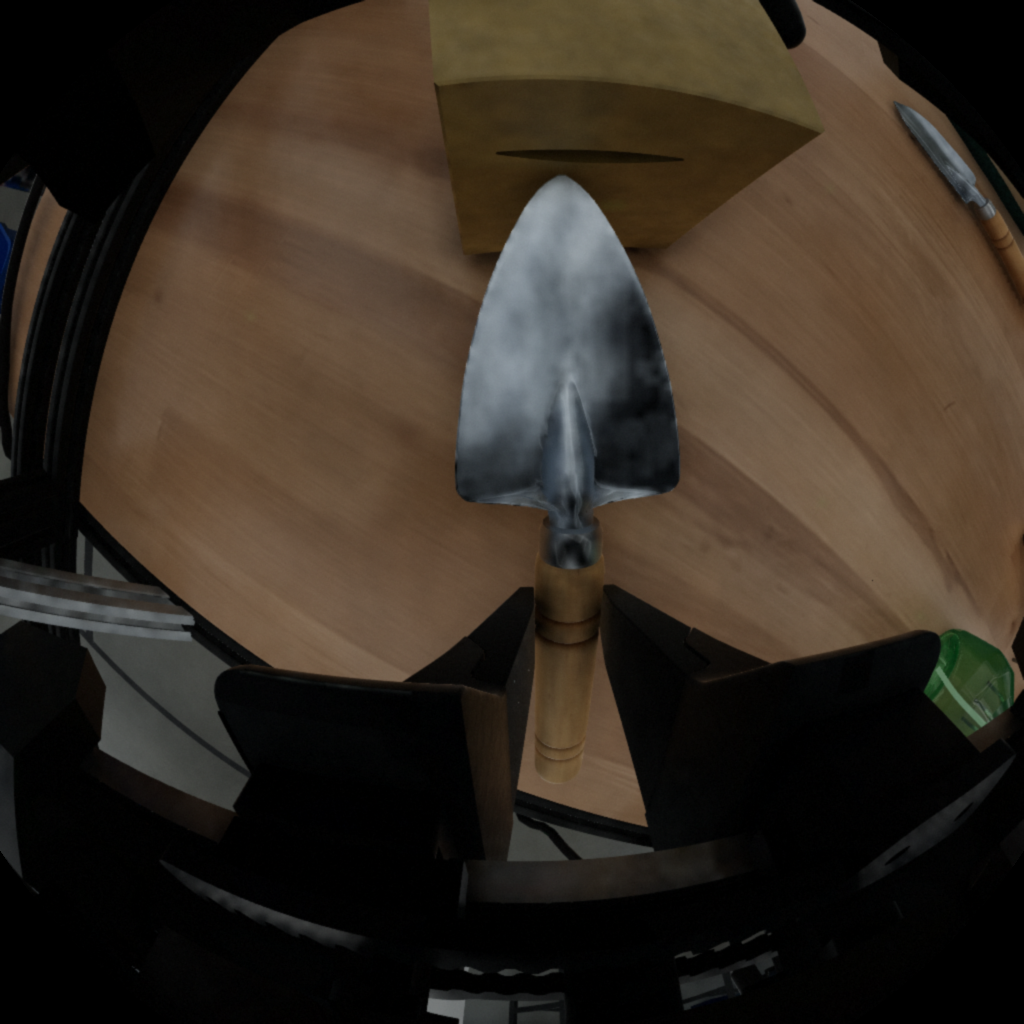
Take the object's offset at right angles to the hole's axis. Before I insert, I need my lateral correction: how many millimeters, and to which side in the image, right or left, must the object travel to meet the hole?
7 mm, right
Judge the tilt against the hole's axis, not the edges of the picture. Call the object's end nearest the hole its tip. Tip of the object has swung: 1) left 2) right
2
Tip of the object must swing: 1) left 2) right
1
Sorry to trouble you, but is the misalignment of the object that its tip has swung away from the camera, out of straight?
No
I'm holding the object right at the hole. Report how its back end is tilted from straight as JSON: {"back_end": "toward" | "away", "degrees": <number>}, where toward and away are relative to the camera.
{"back_end": "away", "degrees": 5.9}
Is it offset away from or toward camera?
Away
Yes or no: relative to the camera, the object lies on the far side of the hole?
Yes
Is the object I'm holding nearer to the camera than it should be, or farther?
It's farther than it should be.
